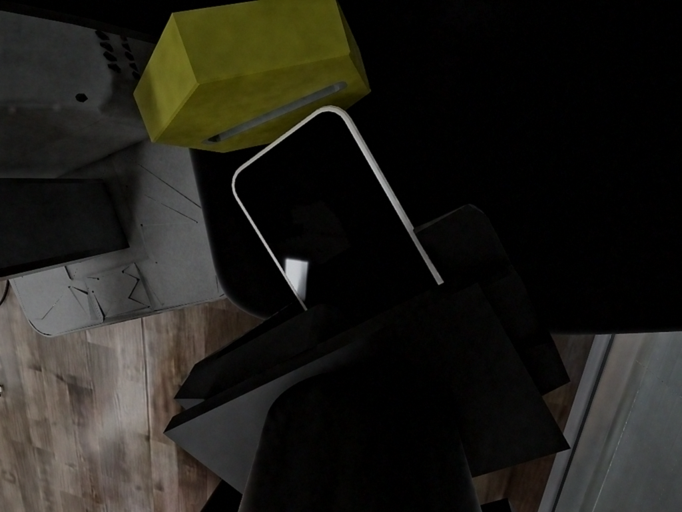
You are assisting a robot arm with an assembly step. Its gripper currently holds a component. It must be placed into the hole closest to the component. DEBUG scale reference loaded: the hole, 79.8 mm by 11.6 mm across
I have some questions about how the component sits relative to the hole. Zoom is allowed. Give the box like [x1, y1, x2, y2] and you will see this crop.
[120, 0, 480, 360]
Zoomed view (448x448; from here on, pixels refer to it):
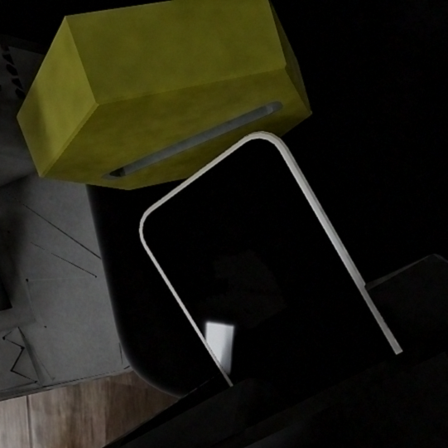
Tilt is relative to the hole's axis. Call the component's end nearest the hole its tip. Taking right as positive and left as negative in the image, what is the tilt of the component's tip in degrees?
-13.0°
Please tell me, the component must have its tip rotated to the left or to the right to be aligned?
To the right.
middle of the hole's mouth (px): (187, 144)
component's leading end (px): (197, 174)
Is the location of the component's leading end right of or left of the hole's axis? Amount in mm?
left, 0.1 mm
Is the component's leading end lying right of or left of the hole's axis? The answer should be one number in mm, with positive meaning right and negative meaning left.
-0.1
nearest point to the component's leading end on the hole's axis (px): (197, 173)
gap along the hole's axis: 13.0 mm
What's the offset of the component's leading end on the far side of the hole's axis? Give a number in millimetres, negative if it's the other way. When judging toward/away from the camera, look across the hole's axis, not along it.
0.3
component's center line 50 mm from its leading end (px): (255, 271)
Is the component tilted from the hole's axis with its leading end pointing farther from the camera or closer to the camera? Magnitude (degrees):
farther, 4.6 degrees
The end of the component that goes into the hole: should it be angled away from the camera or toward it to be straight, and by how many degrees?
Toward the camera, 4.6°
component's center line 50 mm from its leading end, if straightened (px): (232, 282)
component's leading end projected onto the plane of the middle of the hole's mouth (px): (187, 144)
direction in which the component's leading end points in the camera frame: [-0.51, -0.86, -0.08]
